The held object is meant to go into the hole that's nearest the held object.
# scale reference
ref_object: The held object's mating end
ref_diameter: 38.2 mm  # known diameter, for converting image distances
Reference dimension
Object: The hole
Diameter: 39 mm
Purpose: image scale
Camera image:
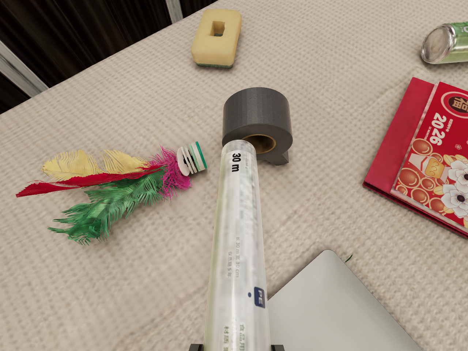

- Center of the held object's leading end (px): (238,152)
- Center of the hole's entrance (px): (256,144)
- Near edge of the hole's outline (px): (257,135)
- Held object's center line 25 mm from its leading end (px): (238,168)
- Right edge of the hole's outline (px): (274,144)
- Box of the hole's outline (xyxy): [240, 135, 274, 153]
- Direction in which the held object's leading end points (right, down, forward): [0.02, -0.73, 0.69]
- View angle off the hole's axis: 59 degrees
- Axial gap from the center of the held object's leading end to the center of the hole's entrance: 14.9 mm

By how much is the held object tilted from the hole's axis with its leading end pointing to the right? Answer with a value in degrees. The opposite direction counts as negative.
-1

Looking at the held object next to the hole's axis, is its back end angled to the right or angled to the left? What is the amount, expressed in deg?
1 degree right

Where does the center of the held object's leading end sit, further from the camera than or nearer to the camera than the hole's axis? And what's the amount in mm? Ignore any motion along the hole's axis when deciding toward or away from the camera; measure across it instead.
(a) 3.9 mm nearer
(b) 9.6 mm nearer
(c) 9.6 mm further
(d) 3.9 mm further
b

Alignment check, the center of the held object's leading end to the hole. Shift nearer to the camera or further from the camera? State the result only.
Further

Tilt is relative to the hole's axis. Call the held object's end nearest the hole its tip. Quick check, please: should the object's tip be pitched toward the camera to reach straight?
Yes

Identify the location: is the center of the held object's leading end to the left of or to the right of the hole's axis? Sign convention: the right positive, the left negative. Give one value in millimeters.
-20.3

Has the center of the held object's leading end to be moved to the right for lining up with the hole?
Yes
